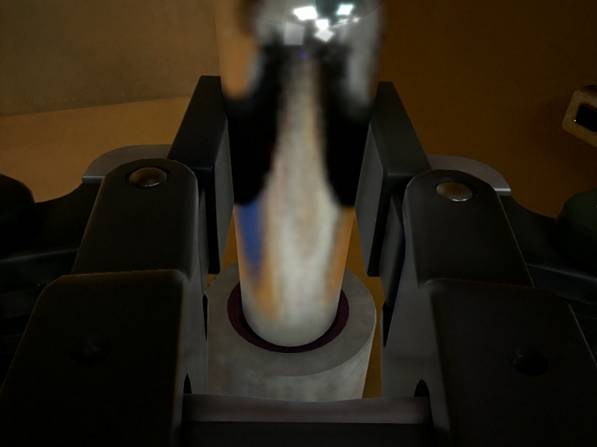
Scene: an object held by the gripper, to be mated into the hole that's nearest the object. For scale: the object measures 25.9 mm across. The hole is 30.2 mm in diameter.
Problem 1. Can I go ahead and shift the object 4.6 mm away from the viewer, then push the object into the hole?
No. Tilt the object's top 14 degrees away from the viewer, pivoting on its leading end. Then make that move, and slide it straight in.
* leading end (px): [289, 306]
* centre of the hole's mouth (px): [288, 304]
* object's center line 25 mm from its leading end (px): [292, 251]
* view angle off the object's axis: 31 degrees
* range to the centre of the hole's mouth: 14.9 cm
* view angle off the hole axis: 45 degrees
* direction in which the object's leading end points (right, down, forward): [-0.03, 0.64, 0.76]
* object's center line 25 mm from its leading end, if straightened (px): [293, 234]
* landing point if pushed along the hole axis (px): [289, 316]
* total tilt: 14 degrees
